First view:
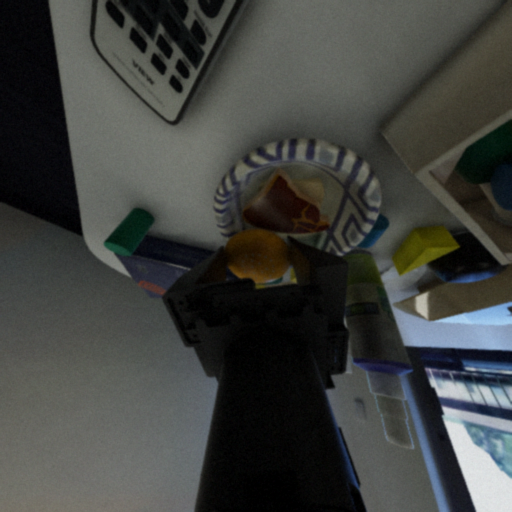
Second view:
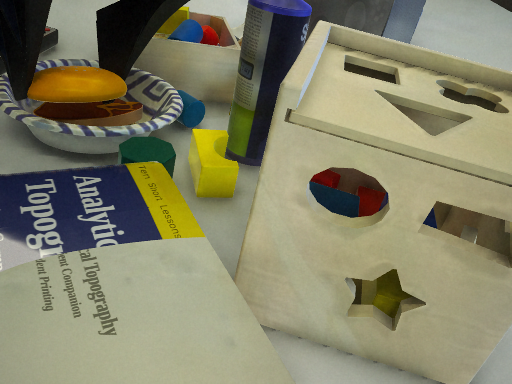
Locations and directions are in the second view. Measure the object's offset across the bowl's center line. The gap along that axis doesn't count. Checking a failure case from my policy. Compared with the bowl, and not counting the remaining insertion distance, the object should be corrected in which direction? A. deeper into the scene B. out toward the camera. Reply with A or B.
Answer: A

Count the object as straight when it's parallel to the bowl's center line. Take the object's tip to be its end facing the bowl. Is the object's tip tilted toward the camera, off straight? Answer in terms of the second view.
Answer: Yes.

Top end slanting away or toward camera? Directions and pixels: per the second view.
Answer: away

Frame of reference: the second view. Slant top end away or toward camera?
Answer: toward

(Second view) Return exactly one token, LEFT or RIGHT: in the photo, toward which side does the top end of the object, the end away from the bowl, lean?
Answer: LEFT

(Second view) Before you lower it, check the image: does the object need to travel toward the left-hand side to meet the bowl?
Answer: No
